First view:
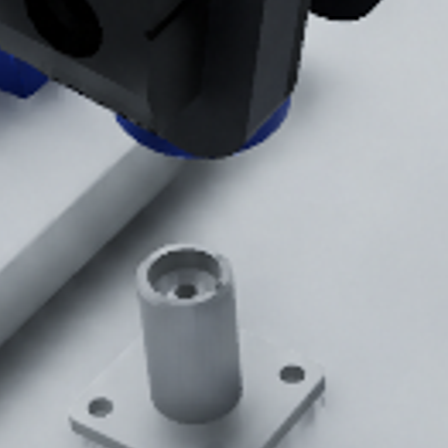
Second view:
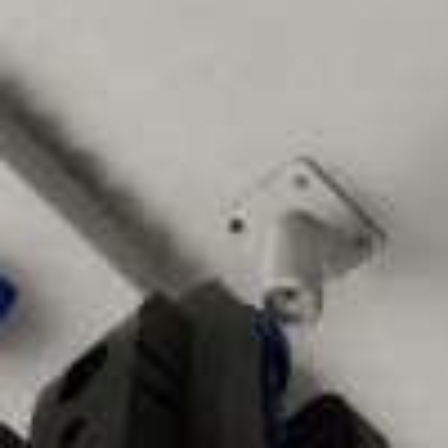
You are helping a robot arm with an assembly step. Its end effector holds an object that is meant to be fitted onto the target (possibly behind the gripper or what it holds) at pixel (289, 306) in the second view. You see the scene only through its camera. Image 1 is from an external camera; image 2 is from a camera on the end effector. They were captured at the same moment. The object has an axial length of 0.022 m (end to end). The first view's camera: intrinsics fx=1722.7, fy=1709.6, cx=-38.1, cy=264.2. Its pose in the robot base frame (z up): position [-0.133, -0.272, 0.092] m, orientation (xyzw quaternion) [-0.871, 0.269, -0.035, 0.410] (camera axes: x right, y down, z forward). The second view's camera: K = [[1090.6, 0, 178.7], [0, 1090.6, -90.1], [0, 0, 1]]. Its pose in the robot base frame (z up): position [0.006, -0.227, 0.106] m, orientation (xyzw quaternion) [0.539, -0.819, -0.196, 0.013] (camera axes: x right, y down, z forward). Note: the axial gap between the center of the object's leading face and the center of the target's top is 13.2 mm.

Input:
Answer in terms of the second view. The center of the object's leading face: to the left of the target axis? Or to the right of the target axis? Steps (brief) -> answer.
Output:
Leading end at (228, 351), target at (289, 306)
Gap along the axis ≈ 13.2 mm
Pushed straight on, it lands at (243, 277)
Its miss has a component of 49.7 px to the left
Scale that way ≈ 7.97 px/mm
Offset = 49.7 / 7.97 = 6.2 mm
Answer: Left
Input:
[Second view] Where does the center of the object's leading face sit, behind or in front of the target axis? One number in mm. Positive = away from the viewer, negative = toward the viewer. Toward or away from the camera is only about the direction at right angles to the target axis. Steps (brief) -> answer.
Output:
The second view: leading end at (228, 351), target at (289, 306)
The first view: leading end at (200, 103), target at (184, 273)
Let g be the gap along the axis, d the offset away from the second view's camera, and s the offset to the right in the second view
s ≈ -6.2 mm
In the second view it looks 6.1 mm out along the axis: 0.64 g + 0.77 d + 0.03 s = 6.1
In the first view it looks 2.8 mm across the axis (right is positive): -1.0 d = 2.8
Solving: g = 13.2 mm, d = -2.8 mm
Answer: -2.8
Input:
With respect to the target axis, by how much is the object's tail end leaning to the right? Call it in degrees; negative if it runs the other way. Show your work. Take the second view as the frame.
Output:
Leading end at (228, 351)
10 mm back along its center line: (222, 414)
If it were straight, that would be at (214, 417)
The difference has a component of 7.2 px to the right
At about 9.42 px/mm, that's 7.2 / 9.42 = 0.8 mm
Its tail end leans asin(0.8 / 10) = 5° that way, so its leading end points to the left
Answer: 5
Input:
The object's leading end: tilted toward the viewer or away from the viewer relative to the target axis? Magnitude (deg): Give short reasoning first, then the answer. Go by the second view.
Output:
Leading end at (228, 351)
10 mm back along its center line: (222, 414)
If it were straight, that would be at (214, 417)
The difference has a component of 3.9 px toward the viewer
At about 7.2 px/mm, that's 3.9 / 7.2 = 0.5 mm
Its tail end leans asin(0.5 / 10) = 3° that way, so its leading end points away from the viewer
Answer: Away, 3 degrees
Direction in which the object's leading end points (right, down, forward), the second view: [0.11, -0.30, 0.95]
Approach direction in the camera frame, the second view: [0.19, -0.33, 0.92]
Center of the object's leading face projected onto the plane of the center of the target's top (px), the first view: (211, 222)
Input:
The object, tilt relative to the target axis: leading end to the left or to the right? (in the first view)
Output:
Left
